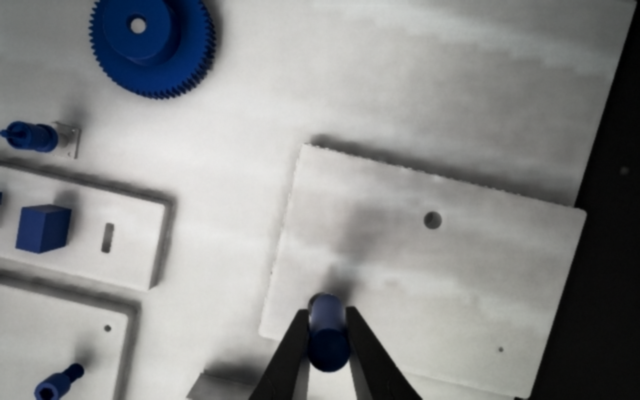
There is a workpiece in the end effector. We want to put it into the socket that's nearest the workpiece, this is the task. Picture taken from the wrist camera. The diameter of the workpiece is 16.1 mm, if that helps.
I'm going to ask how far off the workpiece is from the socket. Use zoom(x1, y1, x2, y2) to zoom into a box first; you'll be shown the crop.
zoom(250, 240, 410, 400)
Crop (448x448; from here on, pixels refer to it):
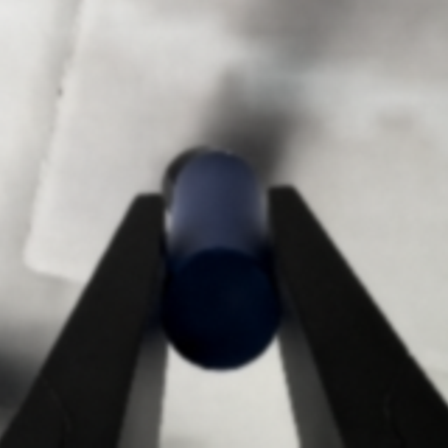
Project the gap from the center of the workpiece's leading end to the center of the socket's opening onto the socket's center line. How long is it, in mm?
2.5 mm
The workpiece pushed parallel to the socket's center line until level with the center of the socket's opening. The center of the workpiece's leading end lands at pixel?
(217, 188)
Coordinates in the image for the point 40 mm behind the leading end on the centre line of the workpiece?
(219, 282)
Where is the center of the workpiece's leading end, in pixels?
(217, 194)
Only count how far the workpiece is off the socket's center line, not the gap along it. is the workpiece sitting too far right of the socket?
yes
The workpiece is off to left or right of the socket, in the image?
Right
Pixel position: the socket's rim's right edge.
(251, 190)
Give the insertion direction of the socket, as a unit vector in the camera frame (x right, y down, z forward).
[0.02, -0.08, 1.00]
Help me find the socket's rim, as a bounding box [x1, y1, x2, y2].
[162, 146, 250, 232]
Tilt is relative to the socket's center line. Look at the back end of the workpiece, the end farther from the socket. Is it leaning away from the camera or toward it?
Toward it
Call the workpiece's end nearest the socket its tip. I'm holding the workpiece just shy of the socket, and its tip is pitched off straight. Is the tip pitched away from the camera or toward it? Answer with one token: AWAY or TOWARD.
AWAY
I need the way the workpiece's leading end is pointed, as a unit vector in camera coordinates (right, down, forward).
[0.02, 0.03, 1.00]
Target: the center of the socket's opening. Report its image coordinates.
(206, 189)
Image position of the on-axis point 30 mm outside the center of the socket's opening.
(205, 270)
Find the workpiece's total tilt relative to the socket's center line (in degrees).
7°
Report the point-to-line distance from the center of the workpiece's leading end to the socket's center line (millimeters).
2.1 mm
